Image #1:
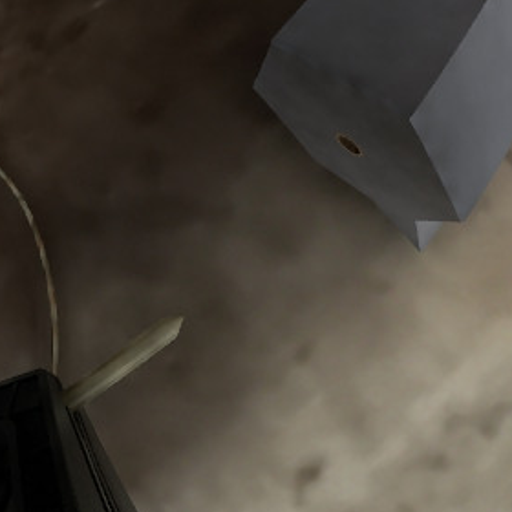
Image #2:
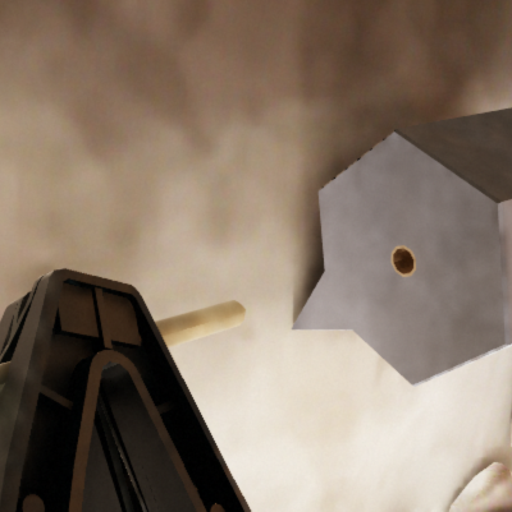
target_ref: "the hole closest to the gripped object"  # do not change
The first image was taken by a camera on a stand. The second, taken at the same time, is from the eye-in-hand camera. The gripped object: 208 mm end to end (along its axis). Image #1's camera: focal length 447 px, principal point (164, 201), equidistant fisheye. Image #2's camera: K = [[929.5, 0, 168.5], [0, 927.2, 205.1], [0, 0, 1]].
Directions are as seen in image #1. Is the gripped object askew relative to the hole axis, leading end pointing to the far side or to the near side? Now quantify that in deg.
11 deg to the far side
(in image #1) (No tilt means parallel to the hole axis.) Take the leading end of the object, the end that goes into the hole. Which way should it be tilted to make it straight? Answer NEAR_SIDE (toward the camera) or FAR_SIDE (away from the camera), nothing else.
NEAR_SIDE
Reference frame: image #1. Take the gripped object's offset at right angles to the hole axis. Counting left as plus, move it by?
-2.6 mm
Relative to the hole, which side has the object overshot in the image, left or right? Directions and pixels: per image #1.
Left
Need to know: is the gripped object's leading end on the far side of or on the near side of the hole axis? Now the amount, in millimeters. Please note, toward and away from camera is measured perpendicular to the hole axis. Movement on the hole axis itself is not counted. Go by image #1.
3.1 mm to the near side
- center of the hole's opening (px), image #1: (349, 145)
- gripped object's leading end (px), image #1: (183, 316)
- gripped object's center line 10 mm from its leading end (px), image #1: (134, 353)
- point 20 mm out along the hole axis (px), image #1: (275, 236)
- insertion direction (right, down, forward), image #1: [0.65, -0.76, -0.03]
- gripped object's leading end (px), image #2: (246, 309)
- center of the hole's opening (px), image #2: (403, 261)
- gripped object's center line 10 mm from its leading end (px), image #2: (203, 321)
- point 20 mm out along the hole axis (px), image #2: (321, 286)
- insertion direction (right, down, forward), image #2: [0.81, -0.17, 0.56]
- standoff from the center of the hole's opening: 39.4 mm
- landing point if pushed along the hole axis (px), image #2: (420, 256)
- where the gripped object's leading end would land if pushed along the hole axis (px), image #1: (341, 130)
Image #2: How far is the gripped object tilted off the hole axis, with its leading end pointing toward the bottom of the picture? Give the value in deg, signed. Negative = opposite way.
0
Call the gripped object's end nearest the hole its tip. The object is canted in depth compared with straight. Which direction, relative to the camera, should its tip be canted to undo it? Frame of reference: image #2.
Toward the camera
